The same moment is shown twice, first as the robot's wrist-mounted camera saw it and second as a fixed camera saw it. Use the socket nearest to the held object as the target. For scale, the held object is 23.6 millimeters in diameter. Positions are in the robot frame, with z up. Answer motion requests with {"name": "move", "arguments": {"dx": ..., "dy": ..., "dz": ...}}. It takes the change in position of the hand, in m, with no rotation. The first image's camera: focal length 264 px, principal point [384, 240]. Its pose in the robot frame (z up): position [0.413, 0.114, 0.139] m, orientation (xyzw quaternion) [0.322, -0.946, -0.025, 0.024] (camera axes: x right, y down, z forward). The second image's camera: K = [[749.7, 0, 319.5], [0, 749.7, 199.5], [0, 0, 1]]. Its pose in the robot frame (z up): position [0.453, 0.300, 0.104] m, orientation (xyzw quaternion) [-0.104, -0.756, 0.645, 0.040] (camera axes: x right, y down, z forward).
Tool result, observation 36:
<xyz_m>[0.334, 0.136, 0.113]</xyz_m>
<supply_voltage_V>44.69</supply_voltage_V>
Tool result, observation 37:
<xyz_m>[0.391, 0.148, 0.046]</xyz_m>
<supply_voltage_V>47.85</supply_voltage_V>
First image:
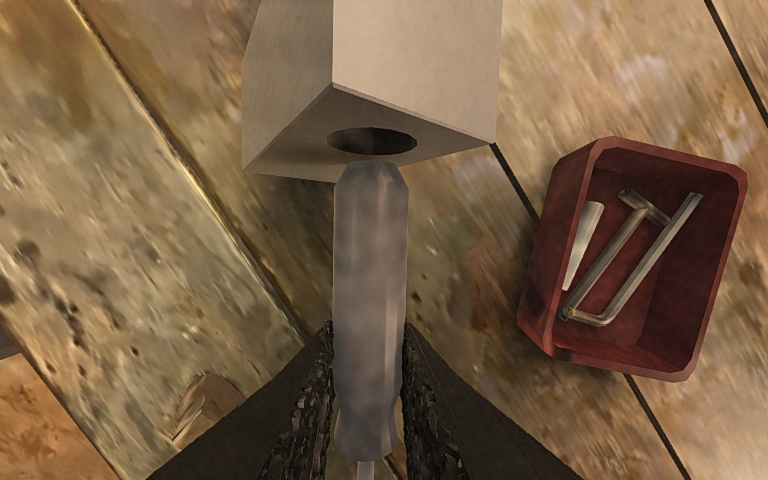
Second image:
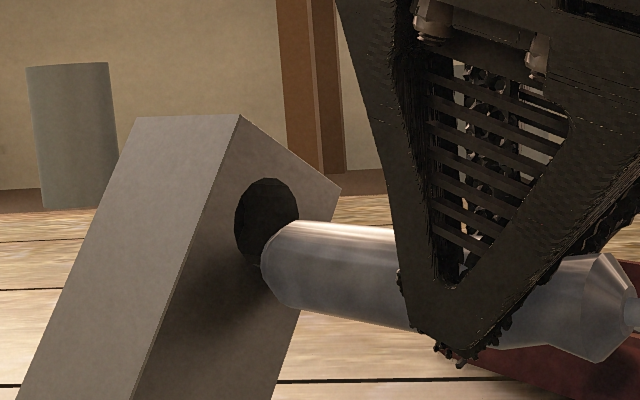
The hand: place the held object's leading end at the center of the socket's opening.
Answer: {"name": "move", "arguments": {"dx": 0.002, "dy": -0.002, "dz": 0.011}}
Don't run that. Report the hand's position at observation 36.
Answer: [0.334, 0.136, 0.113]
